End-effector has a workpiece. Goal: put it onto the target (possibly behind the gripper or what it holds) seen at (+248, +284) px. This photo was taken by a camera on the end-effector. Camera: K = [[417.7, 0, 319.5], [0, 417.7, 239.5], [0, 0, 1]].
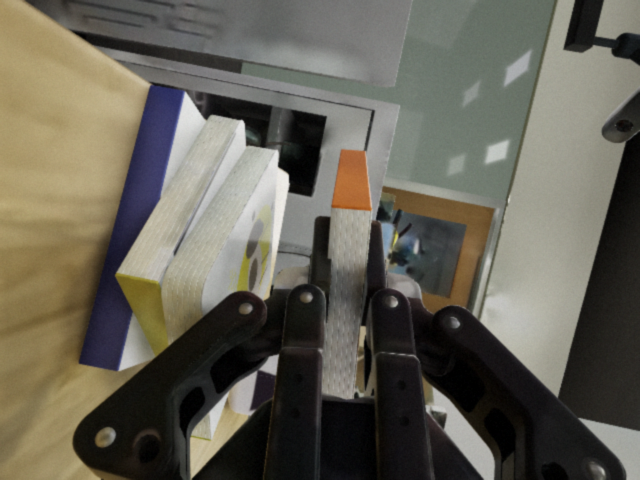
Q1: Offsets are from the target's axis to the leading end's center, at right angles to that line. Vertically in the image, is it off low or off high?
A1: High
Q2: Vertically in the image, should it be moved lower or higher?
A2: Lower
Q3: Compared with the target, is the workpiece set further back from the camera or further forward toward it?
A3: Further back
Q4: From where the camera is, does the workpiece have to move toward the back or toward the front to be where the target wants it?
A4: front
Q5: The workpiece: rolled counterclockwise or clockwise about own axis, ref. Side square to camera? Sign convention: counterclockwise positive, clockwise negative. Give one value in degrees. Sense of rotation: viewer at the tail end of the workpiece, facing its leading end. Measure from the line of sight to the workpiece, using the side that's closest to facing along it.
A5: +25.7
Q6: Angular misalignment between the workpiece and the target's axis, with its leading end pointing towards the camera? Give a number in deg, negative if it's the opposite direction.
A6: -1.5
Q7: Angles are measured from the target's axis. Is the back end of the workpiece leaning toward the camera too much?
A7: Yes
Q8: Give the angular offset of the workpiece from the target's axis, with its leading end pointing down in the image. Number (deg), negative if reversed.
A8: +6.3
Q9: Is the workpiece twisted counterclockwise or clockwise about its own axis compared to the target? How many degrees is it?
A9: 15.0° clockwise
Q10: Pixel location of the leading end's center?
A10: [329, 260]
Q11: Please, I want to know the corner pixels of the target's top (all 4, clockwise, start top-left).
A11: [279, 144], [270, 279], [213, 441], [202, 293]
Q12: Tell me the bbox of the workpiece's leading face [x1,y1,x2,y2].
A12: [316, 148, 338, 408]
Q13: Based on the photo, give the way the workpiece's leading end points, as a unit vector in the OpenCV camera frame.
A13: [-1.00, -0.07, 0.05]
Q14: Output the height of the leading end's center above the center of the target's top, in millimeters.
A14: 33
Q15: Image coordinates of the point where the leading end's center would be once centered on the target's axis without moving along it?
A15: [321, 298]
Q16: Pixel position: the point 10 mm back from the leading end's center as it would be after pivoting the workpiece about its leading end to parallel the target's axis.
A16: [349, 264]
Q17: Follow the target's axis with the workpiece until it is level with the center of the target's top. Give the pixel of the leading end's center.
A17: [262, 247]
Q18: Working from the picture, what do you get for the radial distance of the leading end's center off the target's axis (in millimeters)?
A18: 24
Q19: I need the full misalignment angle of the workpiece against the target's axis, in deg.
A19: 6.5
